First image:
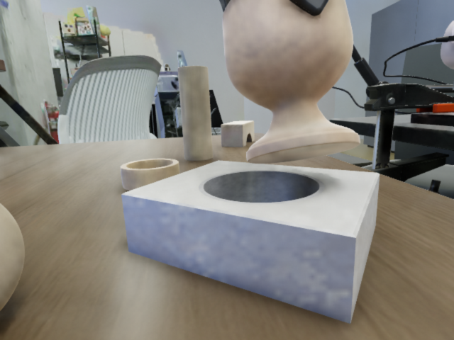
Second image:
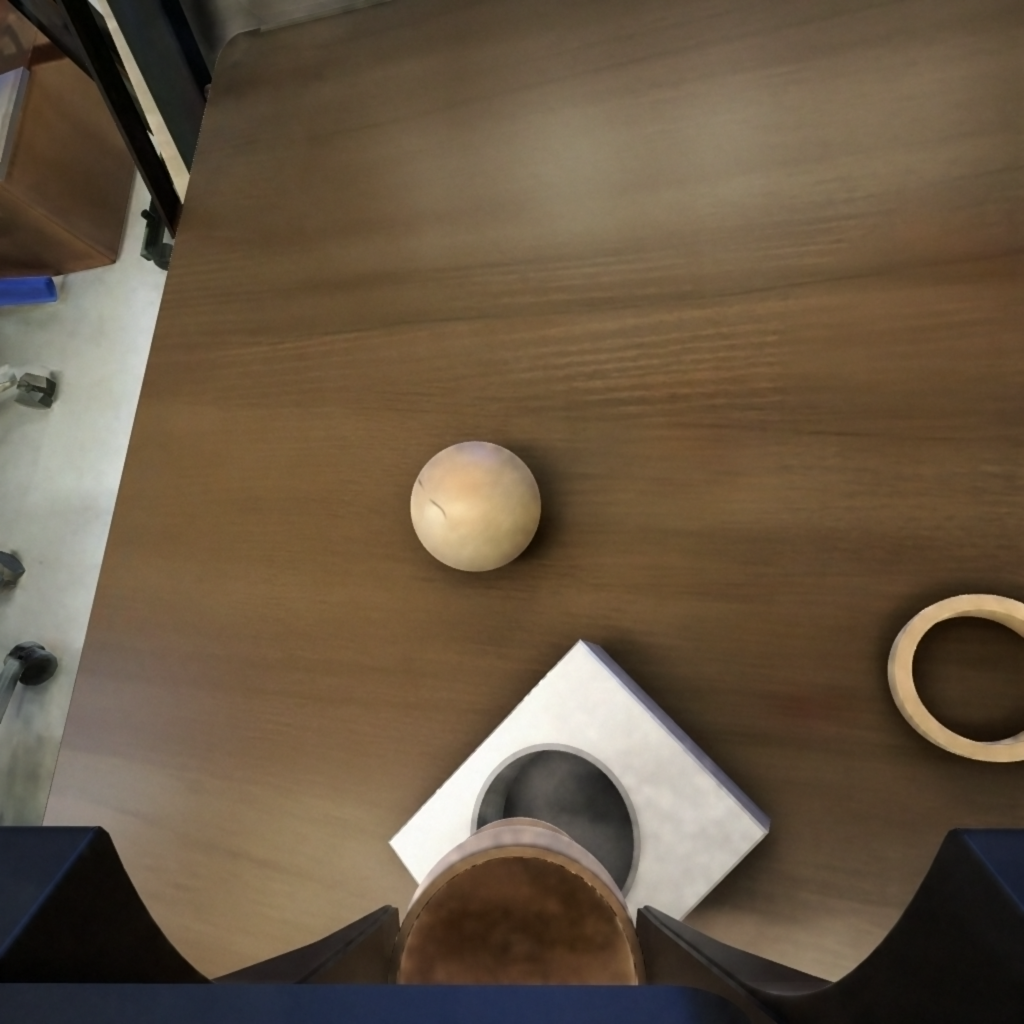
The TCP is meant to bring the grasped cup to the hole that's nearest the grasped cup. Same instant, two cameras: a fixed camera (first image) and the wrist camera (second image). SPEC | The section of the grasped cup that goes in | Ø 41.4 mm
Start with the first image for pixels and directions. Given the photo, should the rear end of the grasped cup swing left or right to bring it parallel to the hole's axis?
Right

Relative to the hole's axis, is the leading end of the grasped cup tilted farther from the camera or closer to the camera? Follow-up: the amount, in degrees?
Closer, 17°

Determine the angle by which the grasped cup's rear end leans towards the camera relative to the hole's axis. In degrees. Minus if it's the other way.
-17

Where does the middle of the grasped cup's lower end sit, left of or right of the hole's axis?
Right
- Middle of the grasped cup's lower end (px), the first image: (301, 154)
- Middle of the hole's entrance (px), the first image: (260, 183)
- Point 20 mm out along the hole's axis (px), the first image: (259, 132)
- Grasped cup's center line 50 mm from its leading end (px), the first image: (282, 30)
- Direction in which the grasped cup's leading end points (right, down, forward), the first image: [0.12, 0.99, -0.10]
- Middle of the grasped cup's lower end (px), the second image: (518, 904)
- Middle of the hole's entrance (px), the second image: (552, 835)
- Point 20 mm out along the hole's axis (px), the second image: (528, 848)
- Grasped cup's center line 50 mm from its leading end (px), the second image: (517, 973)
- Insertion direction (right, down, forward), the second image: [0.34, 0.24, 0.91]
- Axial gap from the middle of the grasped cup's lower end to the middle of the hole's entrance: 11 mm
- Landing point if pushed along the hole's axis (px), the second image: (533, 894)
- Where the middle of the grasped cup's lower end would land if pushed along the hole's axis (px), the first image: (300, 183)
